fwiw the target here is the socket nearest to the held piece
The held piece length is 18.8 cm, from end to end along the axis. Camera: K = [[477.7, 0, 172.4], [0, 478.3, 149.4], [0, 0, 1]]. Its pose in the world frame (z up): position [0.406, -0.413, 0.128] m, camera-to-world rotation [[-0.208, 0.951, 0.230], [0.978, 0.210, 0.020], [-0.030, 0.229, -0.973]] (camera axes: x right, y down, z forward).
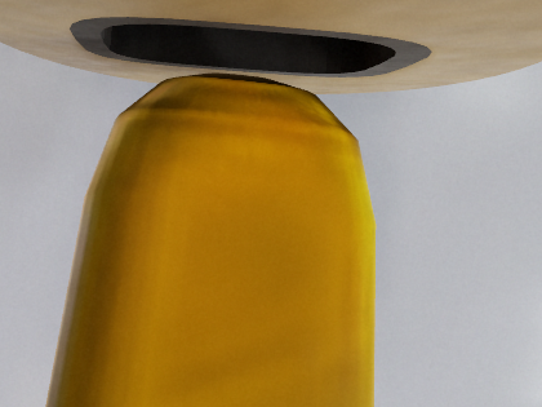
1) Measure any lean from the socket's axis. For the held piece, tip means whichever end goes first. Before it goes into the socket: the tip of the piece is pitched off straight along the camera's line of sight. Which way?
Away from the lens
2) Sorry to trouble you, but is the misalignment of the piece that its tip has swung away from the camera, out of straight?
Yes
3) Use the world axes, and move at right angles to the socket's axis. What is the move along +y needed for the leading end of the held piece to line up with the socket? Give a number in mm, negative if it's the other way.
0
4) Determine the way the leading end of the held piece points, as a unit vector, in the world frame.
[-0.87, -0.08, -0.49]
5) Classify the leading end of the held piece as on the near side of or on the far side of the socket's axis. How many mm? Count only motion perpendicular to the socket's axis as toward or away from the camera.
0 mm
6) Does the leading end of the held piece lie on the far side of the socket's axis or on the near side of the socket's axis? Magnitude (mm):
0 mm
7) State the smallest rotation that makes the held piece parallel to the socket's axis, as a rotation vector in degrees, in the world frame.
[-3, 15, 2]
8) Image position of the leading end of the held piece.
[238, 83]
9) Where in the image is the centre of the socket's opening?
[241, 52]
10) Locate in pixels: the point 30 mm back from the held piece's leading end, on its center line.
[212, 377]
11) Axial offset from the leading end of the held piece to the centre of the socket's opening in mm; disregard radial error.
3 mm
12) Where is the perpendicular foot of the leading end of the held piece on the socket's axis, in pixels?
[238, 82]
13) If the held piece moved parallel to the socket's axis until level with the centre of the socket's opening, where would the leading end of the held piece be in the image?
[241, 53]
